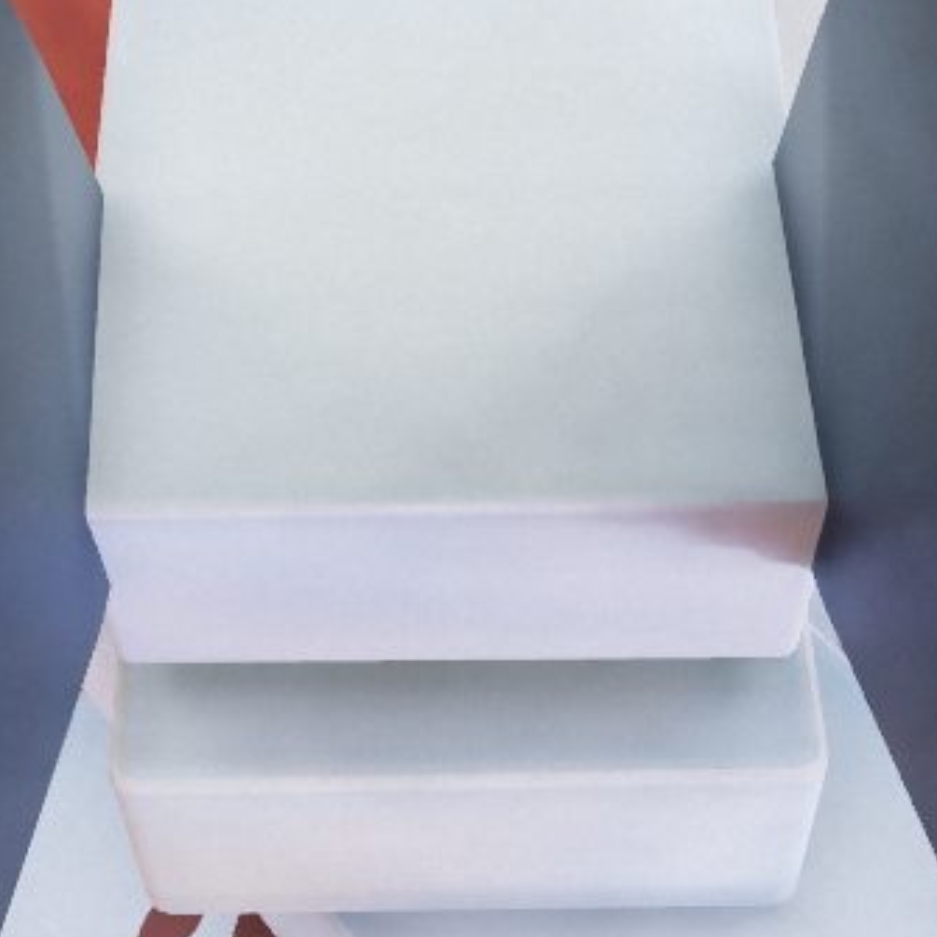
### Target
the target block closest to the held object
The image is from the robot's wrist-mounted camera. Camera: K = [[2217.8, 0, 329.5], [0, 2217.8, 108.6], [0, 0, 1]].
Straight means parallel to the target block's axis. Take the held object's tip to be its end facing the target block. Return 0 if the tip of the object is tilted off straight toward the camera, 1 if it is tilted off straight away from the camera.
1
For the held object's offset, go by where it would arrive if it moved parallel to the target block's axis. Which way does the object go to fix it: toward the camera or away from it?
Toward the camera, 4.0 mm.
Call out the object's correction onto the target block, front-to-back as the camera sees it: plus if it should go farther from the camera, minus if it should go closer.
-4.0 mm
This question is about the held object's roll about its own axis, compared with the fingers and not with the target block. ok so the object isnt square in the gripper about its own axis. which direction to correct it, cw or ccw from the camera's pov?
ccw
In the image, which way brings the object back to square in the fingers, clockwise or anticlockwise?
anticlockwise
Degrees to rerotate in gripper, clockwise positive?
-2°
